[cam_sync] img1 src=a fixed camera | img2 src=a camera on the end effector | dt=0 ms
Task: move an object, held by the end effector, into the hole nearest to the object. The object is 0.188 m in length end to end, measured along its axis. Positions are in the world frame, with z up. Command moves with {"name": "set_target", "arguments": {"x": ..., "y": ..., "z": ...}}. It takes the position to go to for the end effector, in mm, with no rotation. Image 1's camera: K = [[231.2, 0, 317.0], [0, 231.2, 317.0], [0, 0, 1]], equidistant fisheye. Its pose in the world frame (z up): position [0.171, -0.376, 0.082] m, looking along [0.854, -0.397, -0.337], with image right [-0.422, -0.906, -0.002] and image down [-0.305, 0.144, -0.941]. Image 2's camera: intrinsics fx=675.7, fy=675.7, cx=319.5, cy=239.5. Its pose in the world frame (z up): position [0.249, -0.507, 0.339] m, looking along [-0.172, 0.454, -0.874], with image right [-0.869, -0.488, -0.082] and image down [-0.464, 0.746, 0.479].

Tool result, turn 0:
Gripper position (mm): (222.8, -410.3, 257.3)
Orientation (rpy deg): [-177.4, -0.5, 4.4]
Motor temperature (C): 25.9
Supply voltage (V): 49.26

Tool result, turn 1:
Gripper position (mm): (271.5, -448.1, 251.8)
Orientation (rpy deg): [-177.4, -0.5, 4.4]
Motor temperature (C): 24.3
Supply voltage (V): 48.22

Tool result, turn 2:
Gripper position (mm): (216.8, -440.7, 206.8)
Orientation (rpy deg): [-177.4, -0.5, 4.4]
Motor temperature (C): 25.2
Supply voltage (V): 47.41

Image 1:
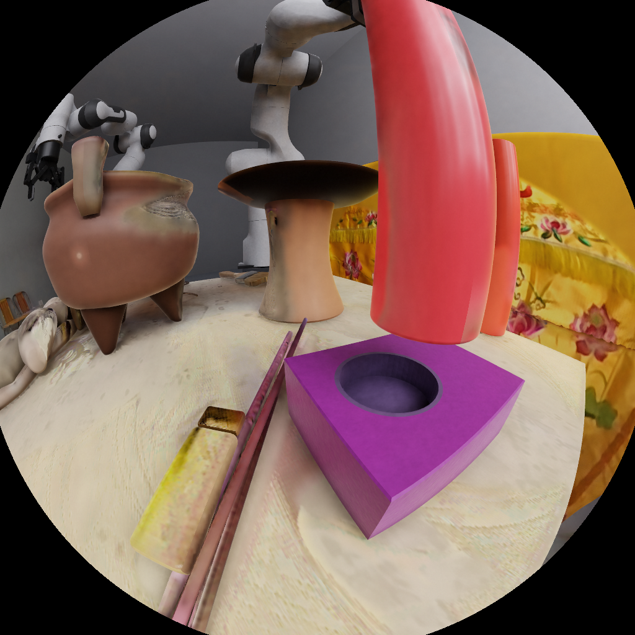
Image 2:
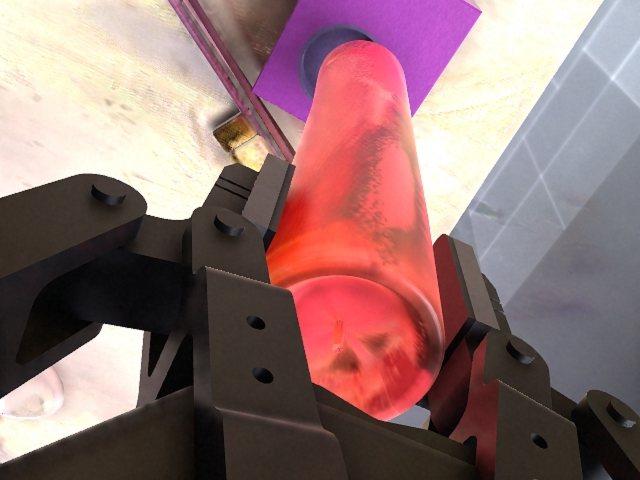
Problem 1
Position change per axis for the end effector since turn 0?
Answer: (-6.0, -30.4, -50.5)
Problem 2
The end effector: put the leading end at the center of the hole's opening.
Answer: {"name": "set_target", "arguments": {"x": 224.2, "y": -435.6, "z": 182.8}}
